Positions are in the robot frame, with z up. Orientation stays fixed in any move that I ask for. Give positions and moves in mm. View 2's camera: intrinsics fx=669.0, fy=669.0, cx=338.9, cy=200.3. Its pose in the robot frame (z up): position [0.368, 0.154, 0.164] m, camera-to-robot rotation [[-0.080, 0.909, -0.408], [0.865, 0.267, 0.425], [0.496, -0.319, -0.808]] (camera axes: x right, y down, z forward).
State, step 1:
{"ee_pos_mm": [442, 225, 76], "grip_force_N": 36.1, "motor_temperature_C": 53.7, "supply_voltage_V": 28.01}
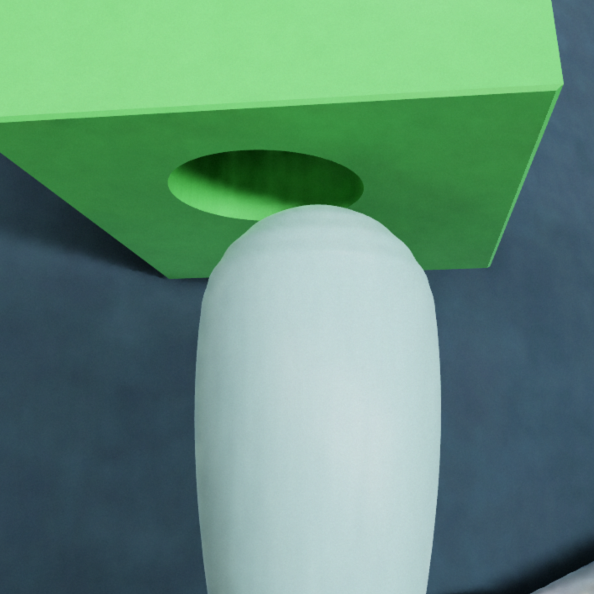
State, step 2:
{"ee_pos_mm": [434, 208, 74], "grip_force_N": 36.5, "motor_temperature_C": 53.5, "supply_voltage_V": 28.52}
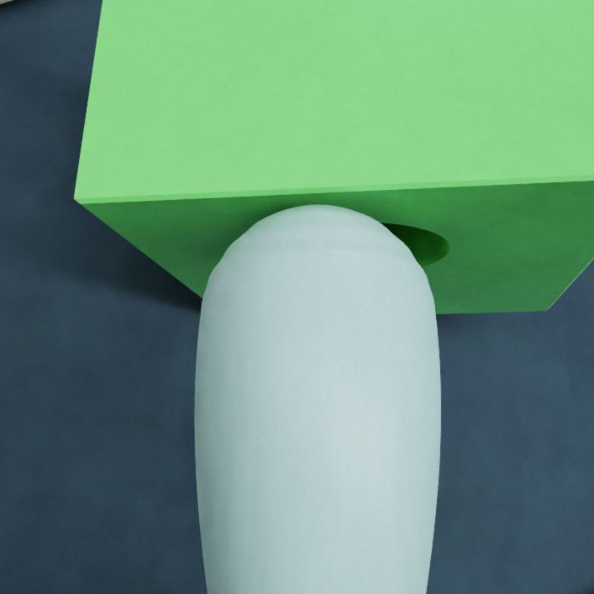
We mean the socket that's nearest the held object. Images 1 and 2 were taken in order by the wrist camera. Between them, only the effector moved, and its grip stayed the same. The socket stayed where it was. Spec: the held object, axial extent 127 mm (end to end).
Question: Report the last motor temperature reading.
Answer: 53.5 C
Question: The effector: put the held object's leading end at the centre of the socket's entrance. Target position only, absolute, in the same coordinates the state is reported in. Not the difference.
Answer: [432, 223, 58]
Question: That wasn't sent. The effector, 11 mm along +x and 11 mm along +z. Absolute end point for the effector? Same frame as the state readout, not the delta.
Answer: [445, 208, 85]
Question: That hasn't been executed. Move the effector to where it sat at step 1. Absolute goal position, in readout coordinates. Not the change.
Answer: [442, 225, 76]
